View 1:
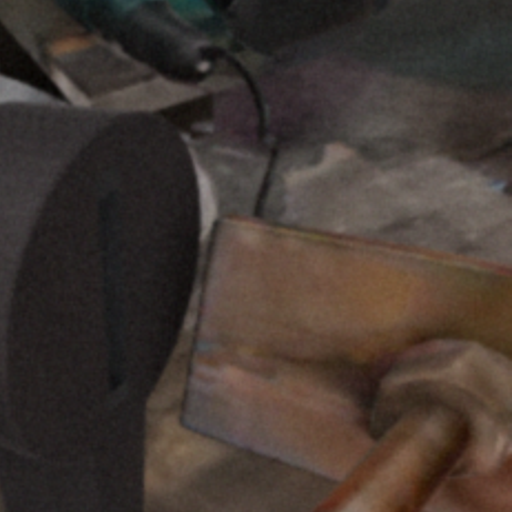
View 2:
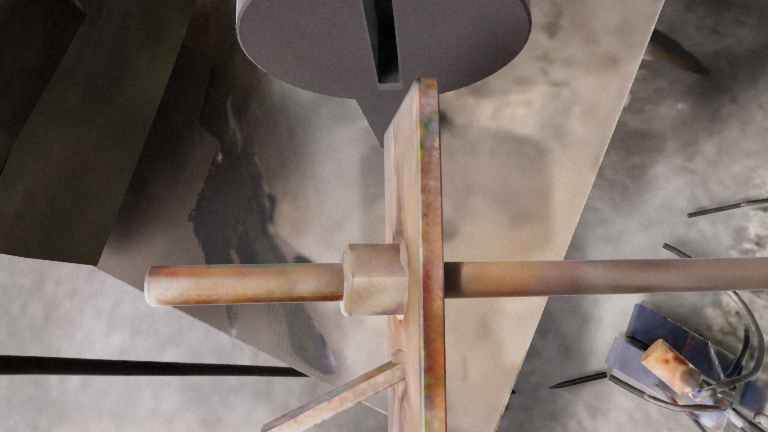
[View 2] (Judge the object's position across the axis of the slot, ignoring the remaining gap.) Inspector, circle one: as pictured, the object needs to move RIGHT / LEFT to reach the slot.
Left
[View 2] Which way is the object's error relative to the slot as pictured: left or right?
Right
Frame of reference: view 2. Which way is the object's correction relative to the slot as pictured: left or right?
Left
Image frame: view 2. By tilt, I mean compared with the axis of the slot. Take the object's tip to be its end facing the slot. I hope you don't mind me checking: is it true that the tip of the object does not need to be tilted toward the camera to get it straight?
Yes
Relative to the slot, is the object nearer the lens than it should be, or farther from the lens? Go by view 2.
Farther
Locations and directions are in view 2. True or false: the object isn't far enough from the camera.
False
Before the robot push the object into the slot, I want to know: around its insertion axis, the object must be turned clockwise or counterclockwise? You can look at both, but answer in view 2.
Counterclockwise
